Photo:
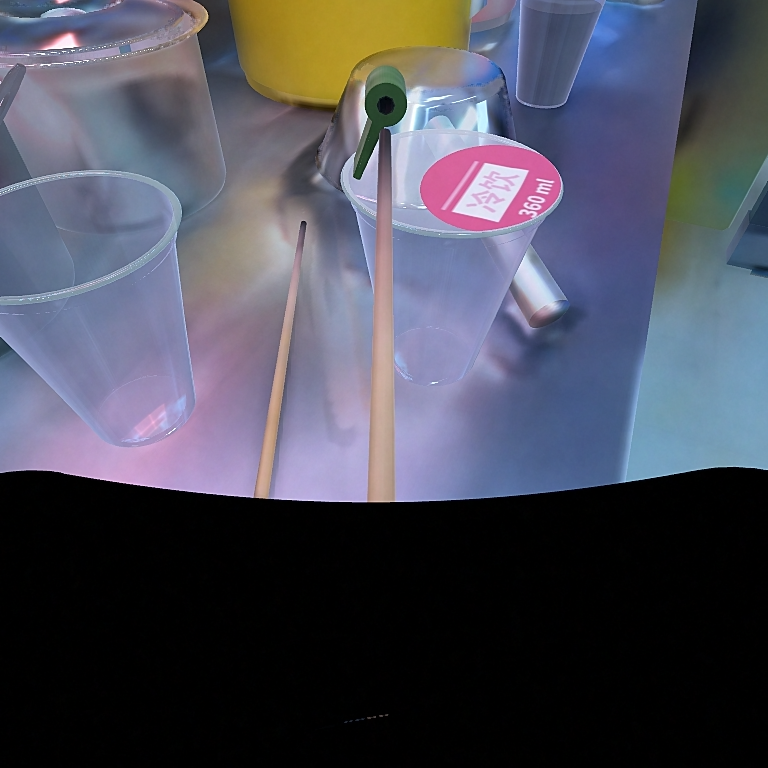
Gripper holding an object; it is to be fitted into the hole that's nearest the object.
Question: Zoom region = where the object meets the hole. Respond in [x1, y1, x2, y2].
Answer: [320, 70, 430, 180]
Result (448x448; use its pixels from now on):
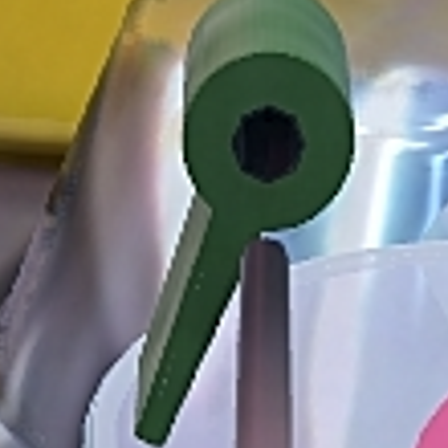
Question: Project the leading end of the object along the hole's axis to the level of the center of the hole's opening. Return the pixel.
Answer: (263, 202)
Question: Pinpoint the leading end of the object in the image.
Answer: (265, 260)
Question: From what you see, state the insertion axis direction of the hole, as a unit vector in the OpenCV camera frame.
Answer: [-0.01, -0.74, 0.67]
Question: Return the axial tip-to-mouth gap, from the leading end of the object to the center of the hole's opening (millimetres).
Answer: 14 mm
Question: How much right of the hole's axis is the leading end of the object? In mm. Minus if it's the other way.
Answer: -1
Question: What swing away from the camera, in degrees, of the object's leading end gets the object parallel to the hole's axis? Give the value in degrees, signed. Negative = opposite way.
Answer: 5
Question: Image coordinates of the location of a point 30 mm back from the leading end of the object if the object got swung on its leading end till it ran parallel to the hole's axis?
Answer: (268, 406)
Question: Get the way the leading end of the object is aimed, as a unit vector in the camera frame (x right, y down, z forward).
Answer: [0.01, -0.80, 0.60]
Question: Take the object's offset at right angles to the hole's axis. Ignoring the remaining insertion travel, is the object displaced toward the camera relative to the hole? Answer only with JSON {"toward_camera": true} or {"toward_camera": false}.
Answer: {"toward_camera": false}
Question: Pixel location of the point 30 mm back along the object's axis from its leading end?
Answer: (263, 435)
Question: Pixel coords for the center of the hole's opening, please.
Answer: (268, 144)
